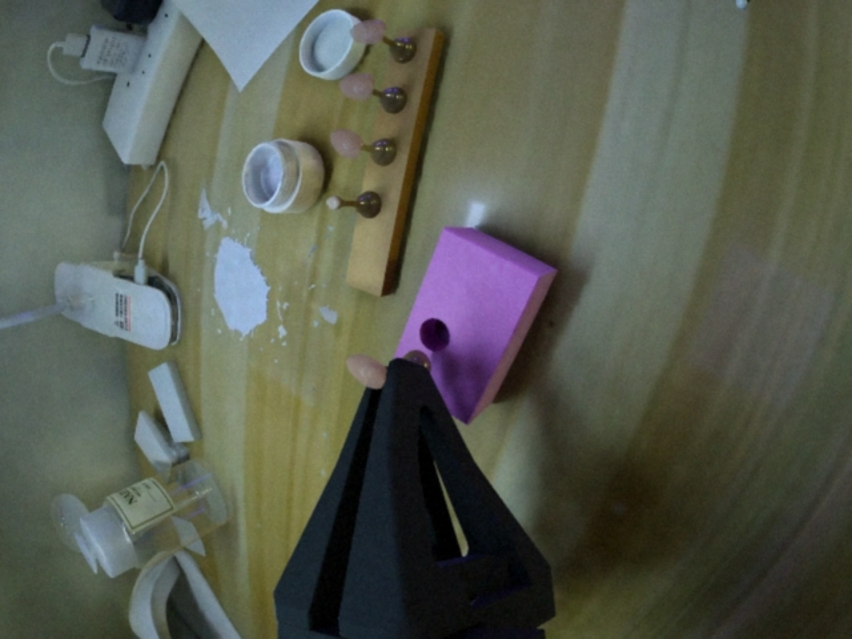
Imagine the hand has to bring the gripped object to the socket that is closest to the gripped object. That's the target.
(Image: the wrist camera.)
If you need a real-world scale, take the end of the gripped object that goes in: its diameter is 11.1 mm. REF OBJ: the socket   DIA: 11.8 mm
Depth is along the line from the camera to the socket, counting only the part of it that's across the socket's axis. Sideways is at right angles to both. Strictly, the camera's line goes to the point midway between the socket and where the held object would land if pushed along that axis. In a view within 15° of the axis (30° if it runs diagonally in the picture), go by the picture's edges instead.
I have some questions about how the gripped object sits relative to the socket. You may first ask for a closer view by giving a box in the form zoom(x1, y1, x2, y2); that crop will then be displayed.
zoom(300, 300, 470, 470)
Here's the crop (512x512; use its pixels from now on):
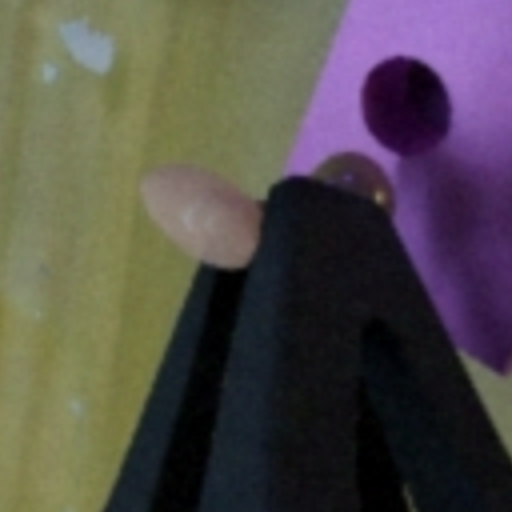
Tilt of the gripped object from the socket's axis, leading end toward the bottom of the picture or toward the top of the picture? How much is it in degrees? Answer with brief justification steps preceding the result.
Leading end at (355, 202)
20 mm back along its center line: (232, 214)
If it were straight, that would be at (252, 257)
The difference has a component of 46.8 px toward the top of the picture
At about 10.22 px/mm, that's 46.8 / 10.22 = 4.6 mm
Its back end leans asin(4.6 / 20) = 13° that way, so its leading end points toward the bottom of the picture
Answer: Down, 13°
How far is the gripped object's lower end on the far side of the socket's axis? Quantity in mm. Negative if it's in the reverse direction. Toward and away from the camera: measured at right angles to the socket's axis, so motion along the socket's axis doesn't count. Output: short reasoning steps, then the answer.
Leading end at (355, 202), socket at (405, 106)
Gap along the axis ≈ 10.5 mm
Pushed straight in, it lands at (401, 178)
Its miss has a component of 35.2 px to the far side
Scale that way ≈ 7.35 px/mm
Offset = 35.2 / 7.35 = 4.8 mm
Answer: +4.8
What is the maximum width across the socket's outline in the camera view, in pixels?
103 px
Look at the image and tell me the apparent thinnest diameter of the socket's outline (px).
87 px
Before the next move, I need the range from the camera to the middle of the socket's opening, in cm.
15.2 cm
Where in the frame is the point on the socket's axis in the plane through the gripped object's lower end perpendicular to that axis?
(359, 127)
